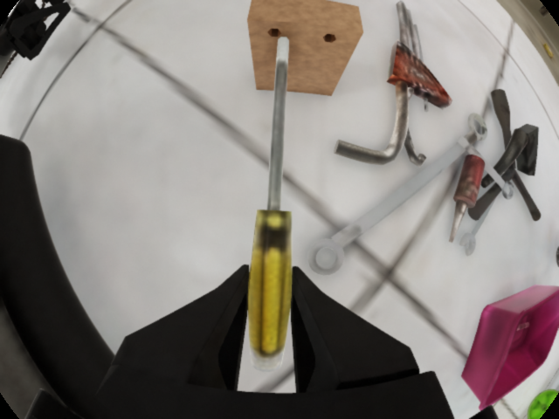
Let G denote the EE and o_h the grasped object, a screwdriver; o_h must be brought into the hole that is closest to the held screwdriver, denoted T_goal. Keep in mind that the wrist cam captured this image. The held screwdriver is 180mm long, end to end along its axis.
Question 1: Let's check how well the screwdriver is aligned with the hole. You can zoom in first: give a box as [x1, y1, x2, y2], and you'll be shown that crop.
[230, 0, 330, 100]
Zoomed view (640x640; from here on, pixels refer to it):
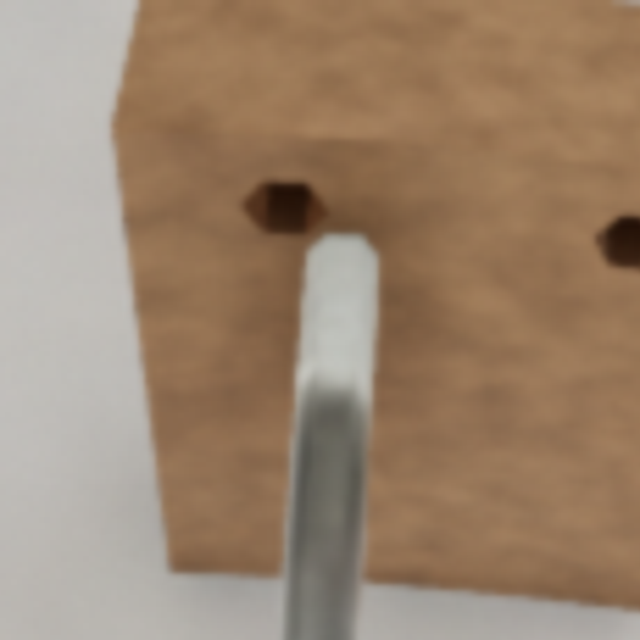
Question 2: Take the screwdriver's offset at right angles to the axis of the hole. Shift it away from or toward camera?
Toward
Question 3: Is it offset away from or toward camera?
Away
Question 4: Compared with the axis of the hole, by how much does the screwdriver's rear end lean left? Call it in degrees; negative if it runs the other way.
0
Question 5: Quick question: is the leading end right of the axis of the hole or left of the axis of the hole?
right
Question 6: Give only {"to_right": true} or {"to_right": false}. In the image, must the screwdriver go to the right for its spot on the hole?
{"to_right": false}
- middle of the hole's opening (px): [284, 208]
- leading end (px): [343, 253]
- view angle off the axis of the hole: 45°
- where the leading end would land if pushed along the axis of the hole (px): [344, 238]
